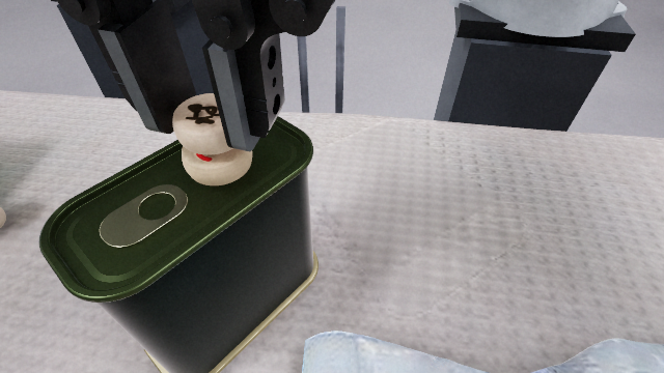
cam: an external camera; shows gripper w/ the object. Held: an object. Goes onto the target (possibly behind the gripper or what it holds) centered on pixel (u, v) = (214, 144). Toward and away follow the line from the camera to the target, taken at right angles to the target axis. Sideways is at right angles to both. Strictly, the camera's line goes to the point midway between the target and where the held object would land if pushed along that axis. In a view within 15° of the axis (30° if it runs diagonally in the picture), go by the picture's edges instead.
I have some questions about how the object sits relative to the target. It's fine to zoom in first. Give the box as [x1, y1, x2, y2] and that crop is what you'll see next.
[120, 90, 250, 220]
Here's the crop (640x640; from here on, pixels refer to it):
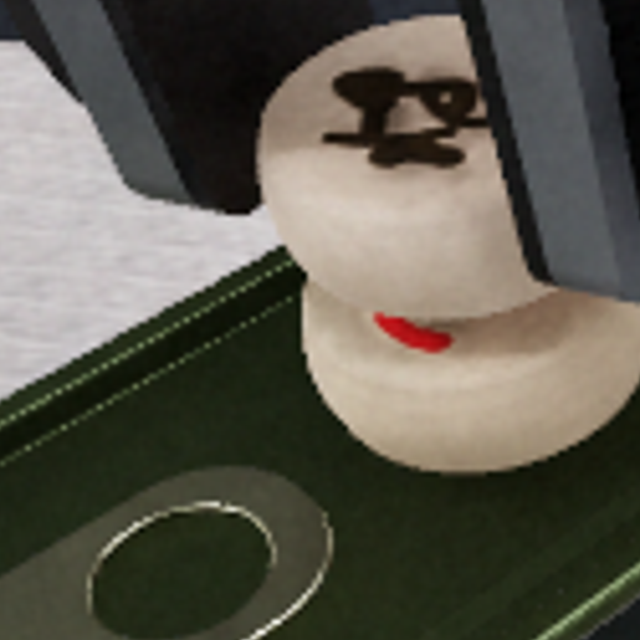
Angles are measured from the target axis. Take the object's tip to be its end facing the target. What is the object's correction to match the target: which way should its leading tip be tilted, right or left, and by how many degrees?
Right, 1.7 degrees
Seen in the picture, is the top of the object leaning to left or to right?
right
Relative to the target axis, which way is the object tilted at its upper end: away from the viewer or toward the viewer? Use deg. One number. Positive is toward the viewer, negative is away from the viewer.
0.0
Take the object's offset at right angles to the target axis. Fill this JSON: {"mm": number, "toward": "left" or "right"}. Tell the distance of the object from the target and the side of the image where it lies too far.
{"mm": 0.9, "toward": "right"}
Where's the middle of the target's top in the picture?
(465, 267)
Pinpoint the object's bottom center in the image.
(464, 219)
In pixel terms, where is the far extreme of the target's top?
(437, 173)
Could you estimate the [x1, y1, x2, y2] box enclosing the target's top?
[299, 167, 629, 380]
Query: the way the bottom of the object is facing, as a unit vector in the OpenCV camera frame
[-0.03, 0.68, 0.73]
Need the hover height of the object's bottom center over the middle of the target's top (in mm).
2.7 mm
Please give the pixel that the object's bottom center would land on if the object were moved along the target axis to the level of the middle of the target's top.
(472, 248)
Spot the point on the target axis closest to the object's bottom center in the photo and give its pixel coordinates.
(456, 238)
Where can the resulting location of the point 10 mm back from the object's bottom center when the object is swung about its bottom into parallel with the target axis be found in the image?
(430, 104)
